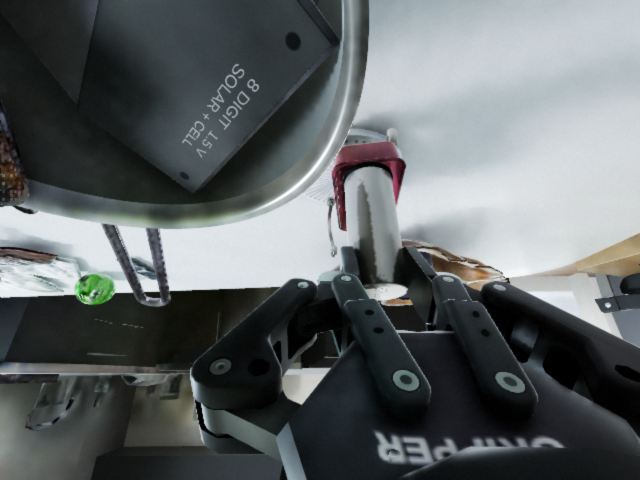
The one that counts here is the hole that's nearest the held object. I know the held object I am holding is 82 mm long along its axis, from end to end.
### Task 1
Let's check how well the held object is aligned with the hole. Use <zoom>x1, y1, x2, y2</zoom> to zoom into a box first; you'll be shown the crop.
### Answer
<zoom>140, 0, 530, 390</zoom>
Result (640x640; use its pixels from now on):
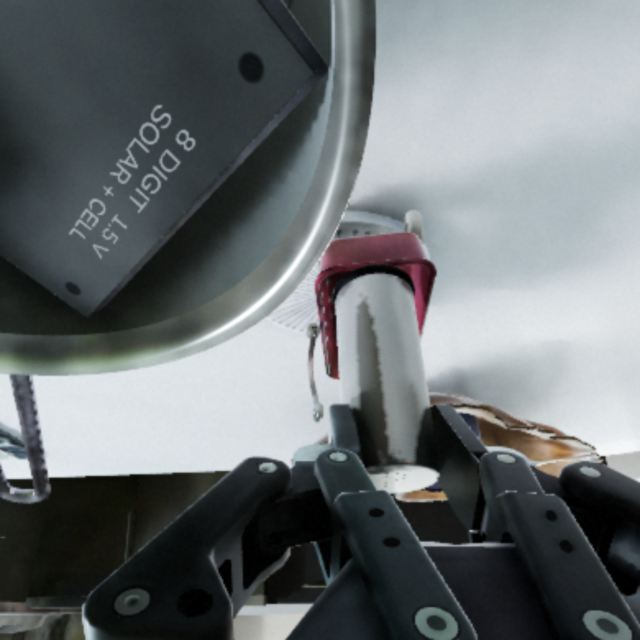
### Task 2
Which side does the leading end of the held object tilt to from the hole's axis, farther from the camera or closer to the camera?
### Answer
farther
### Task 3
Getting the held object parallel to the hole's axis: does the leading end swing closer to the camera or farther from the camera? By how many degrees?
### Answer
closer, 4°
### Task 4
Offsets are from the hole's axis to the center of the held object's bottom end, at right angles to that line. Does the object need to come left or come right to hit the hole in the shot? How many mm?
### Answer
Left, 2 mm
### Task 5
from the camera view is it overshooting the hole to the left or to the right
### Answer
to the right
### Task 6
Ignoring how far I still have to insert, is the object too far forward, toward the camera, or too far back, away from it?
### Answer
It's too far forward.
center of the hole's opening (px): (372, 332)
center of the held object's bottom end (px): (373, 292)
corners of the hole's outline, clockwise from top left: (318, 273), (434, 263), (410, 373), (331, 378)
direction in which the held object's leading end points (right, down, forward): [0.00, -0.88, 0.48]
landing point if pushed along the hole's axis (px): (372, 289)
